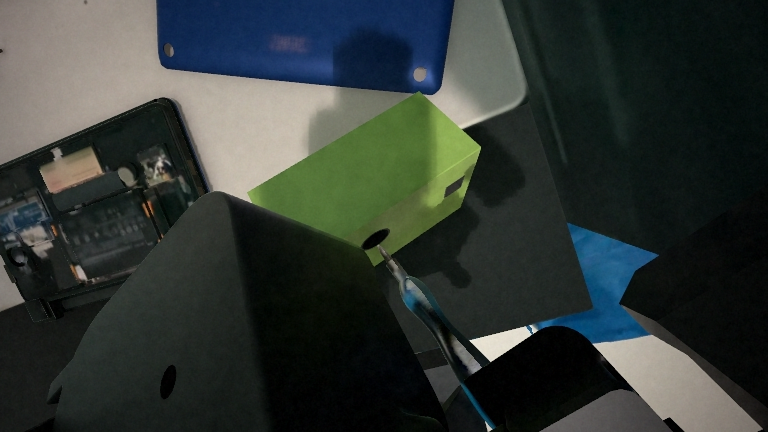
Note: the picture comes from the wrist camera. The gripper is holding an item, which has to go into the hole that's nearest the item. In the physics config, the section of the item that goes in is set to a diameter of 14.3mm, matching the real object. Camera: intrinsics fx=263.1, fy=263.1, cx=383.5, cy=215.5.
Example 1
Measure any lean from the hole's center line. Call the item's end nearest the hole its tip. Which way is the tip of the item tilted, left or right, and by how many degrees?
Left, 2 degrees
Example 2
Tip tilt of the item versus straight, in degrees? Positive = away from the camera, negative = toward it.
-5°
